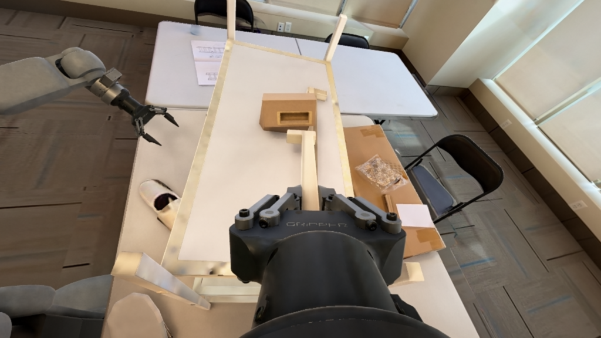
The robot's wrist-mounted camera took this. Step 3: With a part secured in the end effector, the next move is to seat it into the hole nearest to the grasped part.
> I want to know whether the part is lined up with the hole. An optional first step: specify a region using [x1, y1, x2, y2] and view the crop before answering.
[250, 90, 360, 200]
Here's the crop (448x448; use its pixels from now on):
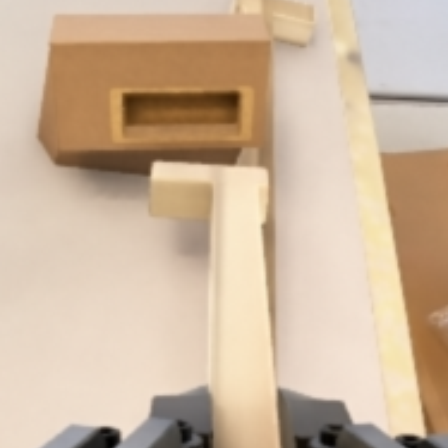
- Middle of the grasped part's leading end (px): (208, 183)
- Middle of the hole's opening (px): (182, 115)
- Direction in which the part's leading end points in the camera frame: [0.01, -0.54, 0.84]
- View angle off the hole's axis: 24 degrees
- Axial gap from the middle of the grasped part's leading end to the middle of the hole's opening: 14.7 mm
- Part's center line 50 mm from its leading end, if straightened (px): (219, 254)
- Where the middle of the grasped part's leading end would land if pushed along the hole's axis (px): (206, 165)
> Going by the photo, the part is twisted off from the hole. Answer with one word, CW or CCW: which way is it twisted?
CW
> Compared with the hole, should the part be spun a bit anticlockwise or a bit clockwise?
anticlockwise
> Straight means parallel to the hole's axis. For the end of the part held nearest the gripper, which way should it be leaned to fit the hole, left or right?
right
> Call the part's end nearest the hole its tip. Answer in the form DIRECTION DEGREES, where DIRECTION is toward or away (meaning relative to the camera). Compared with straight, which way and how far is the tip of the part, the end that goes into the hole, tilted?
away 4
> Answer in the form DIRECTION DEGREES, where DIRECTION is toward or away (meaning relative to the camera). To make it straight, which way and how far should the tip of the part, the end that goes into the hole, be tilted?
toward 4
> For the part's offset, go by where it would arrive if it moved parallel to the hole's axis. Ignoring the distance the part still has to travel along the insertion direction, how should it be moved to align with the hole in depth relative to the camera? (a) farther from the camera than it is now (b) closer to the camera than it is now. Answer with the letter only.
b
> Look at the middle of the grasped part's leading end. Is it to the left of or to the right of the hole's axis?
Right
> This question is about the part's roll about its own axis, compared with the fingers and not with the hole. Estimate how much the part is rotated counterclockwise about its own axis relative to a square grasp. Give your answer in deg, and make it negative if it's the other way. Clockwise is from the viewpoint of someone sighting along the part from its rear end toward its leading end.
-2
